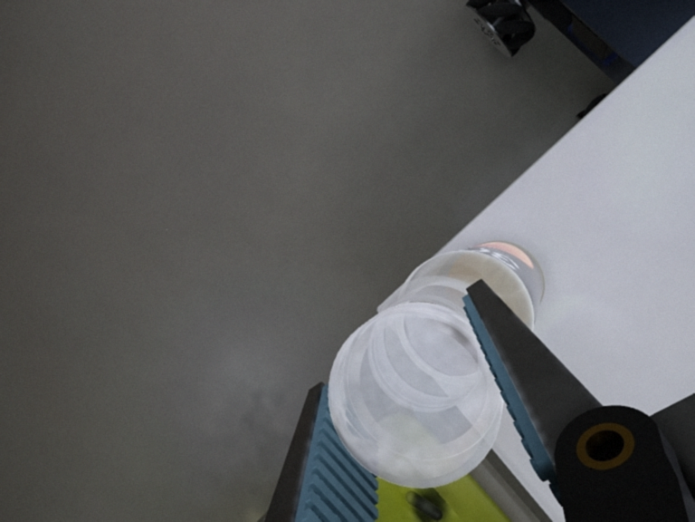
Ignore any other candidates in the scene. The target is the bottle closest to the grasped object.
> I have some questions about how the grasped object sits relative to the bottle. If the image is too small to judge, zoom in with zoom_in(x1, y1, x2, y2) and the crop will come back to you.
zoom_in(280, 220, 540, 480)
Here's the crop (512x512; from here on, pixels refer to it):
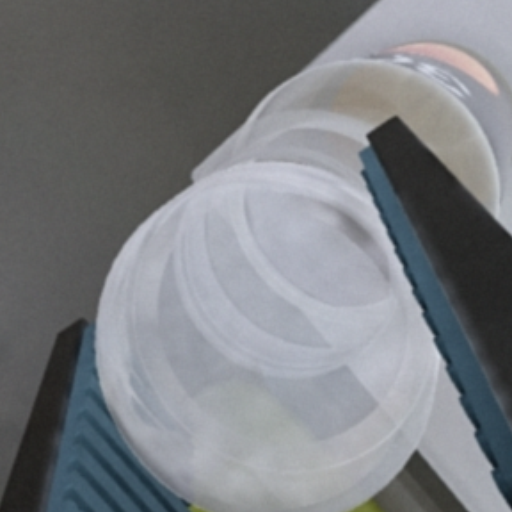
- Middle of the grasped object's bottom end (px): (277, 317)
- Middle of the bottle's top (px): (281, 263)
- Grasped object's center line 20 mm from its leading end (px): (254, 354)
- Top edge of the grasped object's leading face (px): (282, 161)
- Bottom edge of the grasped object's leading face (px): (273, 474)
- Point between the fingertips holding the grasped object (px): (268, 298)
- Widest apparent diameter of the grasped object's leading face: 324 px
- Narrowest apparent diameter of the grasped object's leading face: 301 px
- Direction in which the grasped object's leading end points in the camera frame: [0.29, 0.04, 0.96]
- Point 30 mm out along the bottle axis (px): (211, 330)
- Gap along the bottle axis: 10.0 mm
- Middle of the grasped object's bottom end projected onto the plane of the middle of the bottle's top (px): (296, 295)
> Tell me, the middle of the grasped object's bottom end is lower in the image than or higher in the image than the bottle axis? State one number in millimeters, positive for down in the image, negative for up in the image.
4.5
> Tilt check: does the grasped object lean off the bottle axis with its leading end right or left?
Left
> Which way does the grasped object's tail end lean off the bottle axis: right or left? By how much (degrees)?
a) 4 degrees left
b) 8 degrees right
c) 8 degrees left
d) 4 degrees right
b
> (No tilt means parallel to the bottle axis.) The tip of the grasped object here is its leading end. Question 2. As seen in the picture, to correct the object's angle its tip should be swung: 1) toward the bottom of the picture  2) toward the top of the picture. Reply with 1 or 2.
2
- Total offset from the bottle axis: 5.1 mm
